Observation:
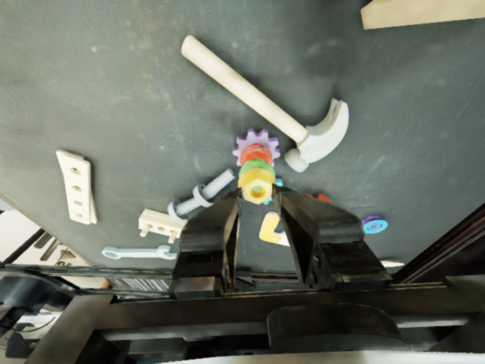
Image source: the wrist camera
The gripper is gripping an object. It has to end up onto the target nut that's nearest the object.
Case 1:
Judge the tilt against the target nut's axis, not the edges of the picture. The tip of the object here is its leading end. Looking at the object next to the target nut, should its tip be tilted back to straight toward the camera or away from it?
Its tip should be tilted back toward the camera.

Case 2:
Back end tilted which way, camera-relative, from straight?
Toward the camera.
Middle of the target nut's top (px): (256,176)
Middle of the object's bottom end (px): (256,184)
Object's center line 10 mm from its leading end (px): (257,190)
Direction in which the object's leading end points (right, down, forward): [-0.01, -0.53, 0.85]
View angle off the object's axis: 33.5°
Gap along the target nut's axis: 10.8 mm
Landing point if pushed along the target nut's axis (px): (256,176)
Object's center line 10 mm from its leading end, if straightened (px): (256,191)
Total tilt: 8.5°
